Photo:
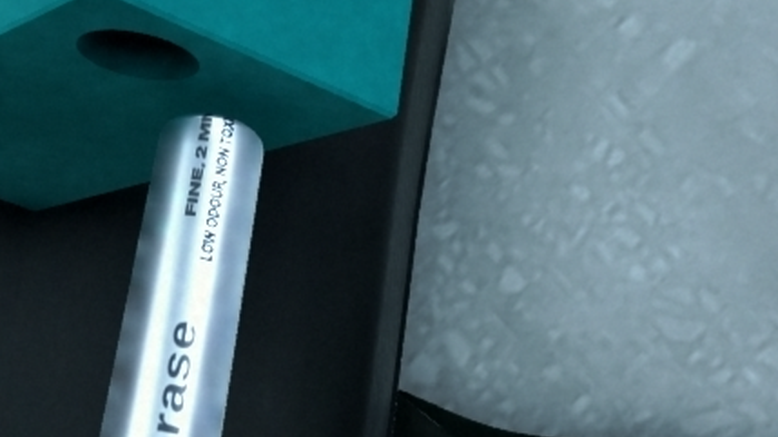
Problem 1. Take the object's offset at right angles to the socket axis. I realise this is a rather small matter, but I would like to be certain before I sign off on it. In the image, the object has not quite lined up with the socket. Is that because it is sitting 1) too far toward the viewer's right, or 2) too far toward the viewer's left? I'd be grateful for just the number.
1

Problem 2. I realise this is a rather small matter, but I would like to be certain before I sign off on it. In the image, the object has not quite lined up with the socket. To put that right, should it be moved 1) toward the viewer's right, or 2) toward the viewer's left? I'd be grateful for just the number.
2

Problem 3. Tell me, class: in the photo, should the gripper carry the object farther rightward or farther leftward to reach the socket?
It should carry it farther leftward.

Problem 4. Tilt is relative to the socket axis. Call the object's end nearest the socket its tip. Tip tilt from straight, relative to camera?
11° away from the camera.

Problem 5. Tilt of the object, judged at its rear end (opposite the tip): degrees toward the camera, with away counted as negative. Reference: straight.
11°

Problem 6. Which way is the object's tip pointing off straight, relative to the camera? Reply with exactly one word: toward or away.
away

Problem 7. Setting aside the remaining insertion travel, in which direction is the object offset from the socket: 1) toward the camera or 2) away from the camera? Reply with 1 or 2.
2
